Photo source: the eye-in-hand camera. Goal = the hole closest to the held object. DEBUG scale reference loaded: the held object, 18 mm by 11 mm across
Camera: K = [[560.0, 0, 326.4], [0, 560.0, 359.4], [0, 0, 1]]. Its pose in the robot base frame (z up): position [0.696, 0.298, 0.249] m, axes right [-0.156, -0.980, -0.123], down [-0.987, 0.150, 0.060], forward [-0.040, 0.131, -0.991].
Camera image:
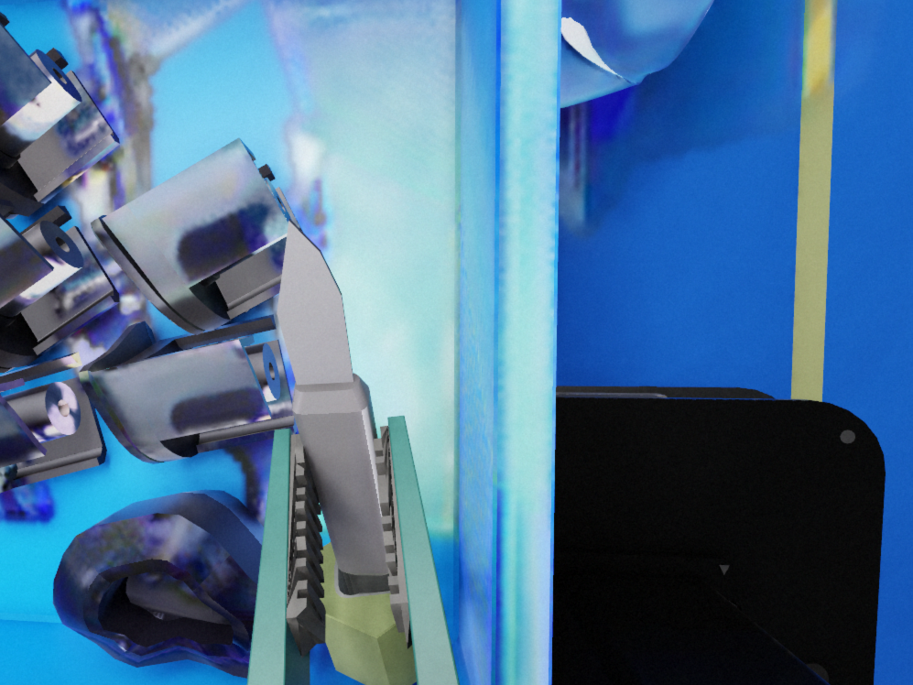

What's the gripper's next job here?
Swing the held object's back end 5° away from the camera, pivoting on its leading end. Turn it 7° counterclockwise, as seen from its back end. Then guide it straight in.

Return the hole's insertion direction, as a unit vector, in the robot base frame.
[-0.86, 0.00, -0.51]

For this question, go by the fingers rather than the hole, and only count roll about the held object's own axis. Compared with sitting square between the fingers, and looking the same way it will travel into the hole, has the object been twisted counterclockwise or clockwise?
clockwise

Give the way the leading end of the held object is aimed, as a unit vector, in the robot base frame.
[-0.81, 0.03, -0.59]

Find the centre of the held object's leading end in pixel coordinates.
[369, 563]

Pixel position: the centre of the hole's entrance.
[372, 571]

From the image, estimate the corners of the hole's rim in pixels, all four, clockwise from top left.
[337, 556], [403, 547], [409, 588], [338, 596]

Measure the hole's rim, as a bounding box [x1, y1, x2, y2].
[337, 547, 409, 596]

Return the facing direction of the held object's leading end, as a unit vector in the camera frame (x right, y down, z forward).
[0.17, 0.77, 0.62]

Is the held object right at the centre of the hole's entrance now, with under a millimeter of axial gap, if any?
No

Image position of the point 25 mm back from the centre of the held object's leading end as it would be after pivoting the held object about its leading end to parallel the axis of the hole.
[355, 509]

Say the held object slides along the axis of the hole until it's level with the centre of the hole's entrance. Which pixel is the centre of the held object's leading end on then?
[370, 570]

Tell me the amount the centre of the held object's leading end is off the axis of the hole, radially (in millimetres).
0.5
